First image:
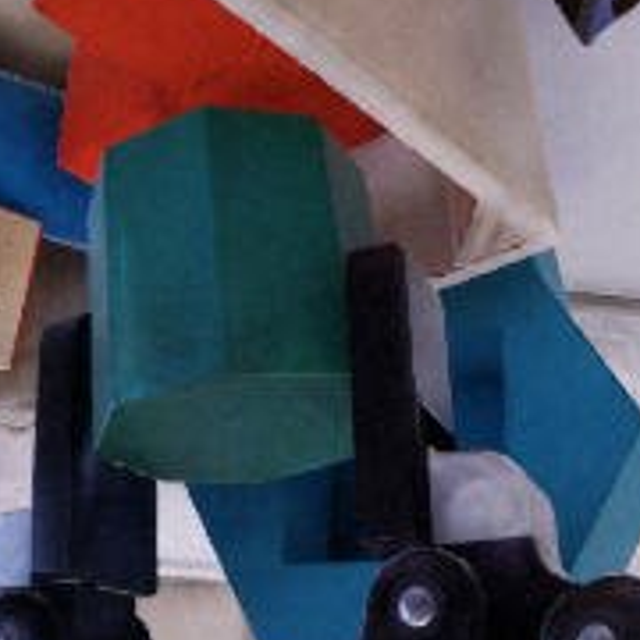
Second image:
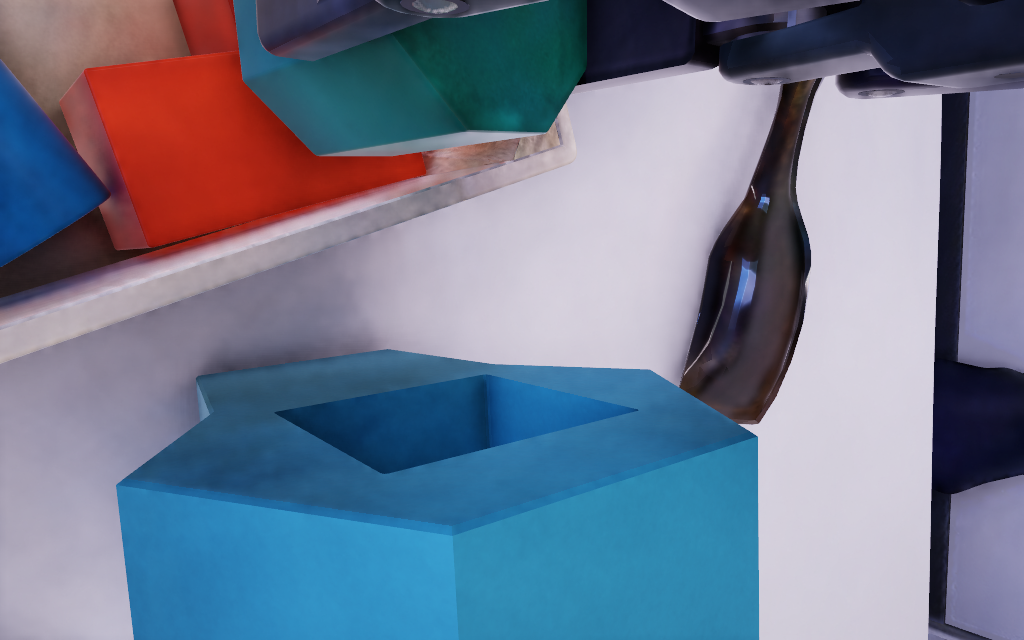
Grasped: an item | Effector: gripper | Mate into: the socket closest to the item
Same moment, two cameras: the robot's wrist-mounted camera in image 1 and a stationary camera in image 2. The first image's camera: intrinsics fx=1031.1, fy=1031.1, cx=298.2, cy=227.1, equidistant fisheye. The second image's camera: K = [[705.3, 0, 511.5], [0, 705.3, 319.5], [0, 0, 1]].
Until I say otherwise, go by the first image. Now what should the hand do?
Swing the item's rear end 2° right, pivoting on its leading end. Roll it 10° clockwise, as seen from its rear end. Shift the item 3 mm toward the bottom of the picture. Then slide it straight in.
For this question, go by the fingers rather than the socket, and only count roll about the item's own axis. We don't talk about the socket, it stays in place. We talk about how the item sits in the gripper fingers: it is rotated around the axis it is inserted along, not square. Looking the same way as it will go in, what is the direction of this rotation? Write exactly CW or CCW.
CCW
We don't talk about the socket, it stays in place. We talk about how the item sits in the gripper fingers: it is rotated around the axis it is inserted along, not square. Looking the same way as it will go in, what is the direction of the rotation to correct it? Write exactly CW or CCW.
CW
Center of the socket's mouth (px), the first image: (392, 446)
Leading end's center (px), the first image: (299, 351)
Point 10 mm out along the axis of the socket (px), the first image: (374, 431)
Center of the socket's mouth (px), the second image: (448, 411)
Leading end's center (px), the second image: (423, 145)
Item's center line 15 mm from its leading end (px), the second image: (415, 46)
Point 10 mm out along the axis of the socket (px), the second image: (444, 350)
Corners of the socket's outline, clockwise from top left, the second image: (272, 412), (486, 374), (640, 410), (383, 474)
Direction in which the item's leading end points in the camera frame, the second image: [0.06, 0.98, 0.17]
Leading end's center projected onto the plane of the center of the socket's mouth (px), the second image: (439, 408)
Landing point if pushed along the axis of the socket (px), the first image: (391, 433)
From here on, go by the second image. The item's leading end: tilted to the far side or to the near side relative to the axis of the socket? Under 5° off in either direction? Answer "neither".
neither
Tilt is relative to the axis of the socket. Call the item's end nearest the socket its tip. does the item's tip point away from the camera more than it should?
yes
